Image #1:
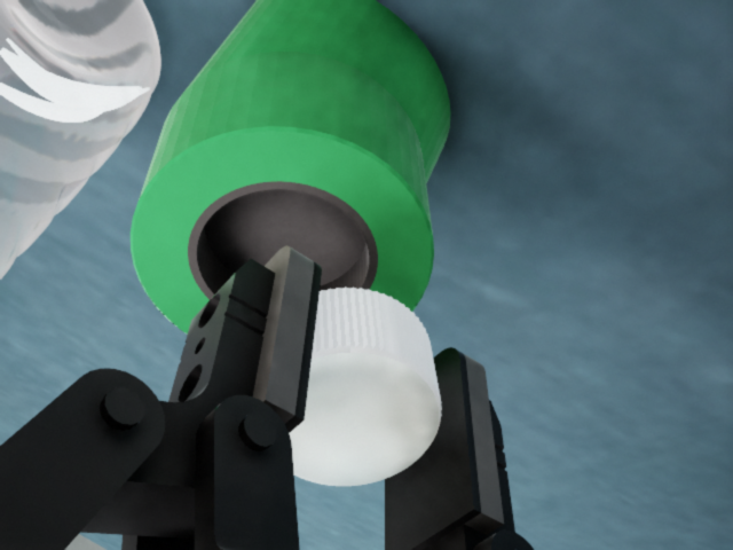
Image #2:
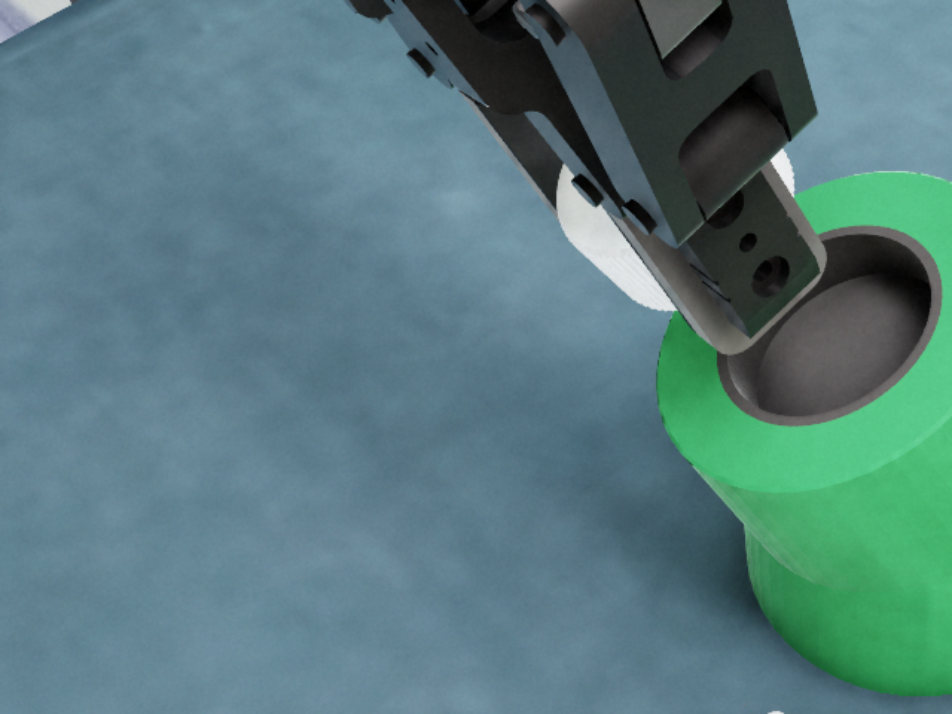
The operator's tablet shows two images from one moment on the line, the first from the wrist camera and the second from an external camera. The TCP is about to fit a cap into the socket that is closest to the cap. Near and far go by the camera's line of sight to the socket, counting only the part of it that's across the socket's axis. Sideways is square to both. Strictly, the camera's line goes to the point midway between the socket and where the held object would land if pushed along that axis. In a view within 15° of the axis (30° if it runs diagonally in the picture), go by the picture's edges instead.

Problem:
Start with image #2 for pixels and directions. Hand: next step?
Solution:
Tilt the cap's back end 6.2° to the right and 2.8° further from the camera, pivoting on its leading end. Move the cap 5.6 mm to the right and 12.5 mm nearer to the camera. Then slide it straight in.
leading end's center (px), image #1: [344, 358]
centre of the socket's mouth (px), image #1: [283, 260]
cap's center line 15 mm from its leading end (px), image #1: [348, 413]
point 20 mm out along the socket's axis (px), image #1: [277, 328]
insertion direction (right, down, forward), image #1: [-0.02, -0.64, 0.77]
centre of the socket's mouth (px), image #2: [826, 323]
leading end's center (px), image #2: [702, 219]
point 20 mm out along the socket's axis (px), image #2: [770, 247]
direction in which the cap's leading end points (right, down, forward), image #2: [0.60, 0.46, 0.65]
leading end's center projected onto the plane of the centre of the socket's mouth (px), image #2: [764, 300]
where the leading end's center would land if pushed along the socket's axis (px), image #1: [344, 282]

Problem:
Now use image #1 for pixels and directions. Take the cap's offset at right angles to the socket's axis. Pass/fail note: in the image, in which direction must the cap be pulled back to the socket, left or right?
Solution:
Left

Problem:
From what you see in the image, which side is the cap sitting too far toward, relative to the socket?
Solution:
The right

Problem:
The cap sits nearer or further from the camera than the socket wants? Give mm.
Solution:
Further, 5.0 mm.

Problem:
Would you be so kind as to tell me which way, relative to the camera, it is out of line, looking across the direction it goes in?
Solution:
Away from the camera
